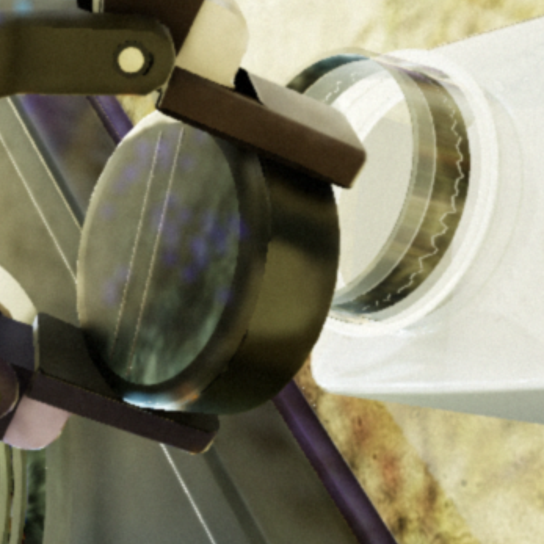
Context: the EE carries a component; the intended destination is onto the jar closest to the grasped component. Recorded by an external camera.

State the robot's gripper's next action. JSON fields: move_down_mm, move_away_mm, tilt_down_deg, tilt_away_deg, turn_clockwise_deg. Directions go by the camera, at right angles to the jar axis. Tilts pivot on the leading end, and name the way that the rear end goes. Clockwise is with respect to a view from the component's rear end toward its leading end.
{"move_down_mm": -20.0, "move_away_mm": -2.2, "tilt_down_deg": -1, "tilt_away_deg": -1, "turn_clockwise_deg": 0}
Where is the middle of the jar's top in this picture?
(319,178)
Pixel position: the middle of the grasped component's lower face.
(239,270)
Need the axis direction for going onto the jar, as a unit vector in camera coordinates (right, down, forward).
[0.80, 0.06, 0.59]
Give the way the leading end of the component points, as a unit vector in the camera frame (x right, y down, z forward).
[0.82, 0.05, 0.57]
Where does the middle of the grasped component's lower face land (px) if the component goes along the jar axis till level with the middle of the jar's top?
(284,279)
